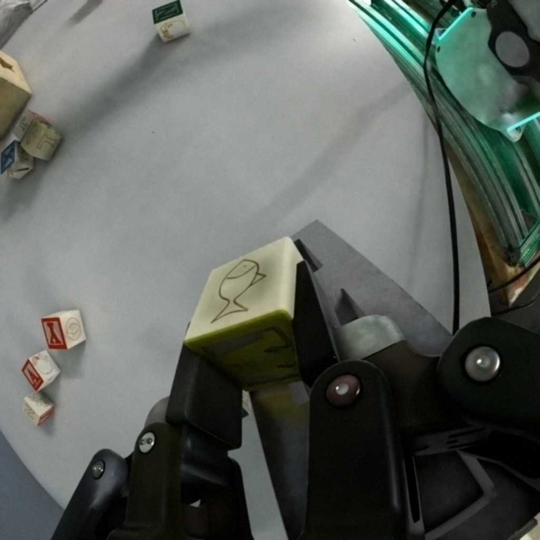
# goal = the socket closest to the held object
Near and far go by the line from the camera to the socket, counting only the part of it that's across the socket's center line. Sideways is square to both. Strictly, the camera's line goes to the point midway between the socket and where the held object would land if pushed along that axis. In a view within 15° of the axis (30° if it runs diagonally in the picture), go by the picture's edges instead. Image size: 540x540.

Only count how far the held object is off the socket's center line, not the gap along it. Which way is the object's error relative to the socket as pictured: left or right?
Left

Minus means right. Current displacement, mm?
9.5 mm

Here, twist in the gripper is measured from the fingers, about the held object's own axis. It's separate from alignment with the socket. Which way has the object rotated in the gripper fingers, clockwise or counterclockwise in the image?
Clockwise

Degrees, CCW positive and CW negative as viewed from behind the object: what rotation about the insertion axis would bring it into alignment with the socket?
21°

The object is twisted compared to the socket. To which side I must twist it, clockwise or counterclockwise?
Counterclockwise

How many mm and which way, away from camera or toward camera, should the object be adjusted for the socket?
6.4 mm toward the camera.

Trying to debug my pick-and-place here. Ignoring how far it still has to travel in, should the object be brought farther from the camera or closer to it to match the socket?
Closer
